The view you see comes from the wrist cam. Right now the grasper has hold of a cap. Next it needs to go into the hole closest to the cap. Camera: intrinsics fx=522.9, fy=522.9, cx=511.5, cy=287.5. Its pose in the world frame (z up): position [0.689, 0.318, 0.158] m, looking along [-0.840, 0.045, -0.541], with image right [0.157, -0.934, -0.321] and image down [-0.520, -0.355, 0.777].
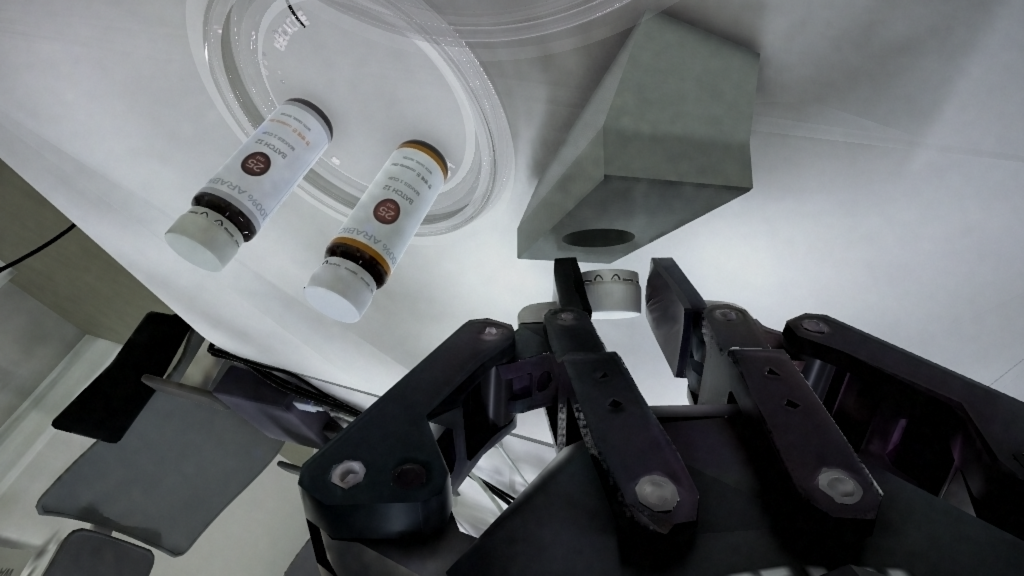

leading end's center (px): [606, 275]
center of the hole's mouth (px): [598, 238]
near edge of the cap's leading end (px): [606, 268]
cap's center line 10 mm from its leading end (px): [607, 305]
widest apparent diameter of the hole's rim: 73 px
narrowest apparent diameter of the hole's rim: 19 px
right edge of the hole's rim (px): [635, 237]
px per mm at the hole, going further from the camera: 0.8
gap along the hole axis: 10.6 mm
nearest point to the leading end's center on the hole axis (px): [598, 270]
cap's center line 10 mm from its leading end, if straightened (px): [607, 305]
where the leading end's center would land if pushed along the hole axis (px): [605, 243]
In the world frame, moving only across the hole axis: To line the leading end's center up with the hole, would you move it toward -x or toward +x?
+x
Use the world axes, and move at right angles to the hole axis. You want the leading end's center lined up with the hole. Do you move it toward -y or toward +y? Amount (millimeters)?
+y, 3.5 mm
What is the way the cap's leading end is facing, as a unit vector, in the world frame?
[0.37, 0.36, -0.85]
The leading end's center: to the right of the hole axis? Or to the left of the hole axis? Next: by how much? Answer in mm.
right, 2.4 mm
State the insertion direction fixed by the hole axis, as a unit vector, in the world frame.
[0.37, 0.35, -0.86]
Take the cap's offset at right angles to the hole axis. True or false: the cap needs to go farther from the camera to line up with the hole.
False
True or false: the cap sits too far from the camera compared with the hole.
True
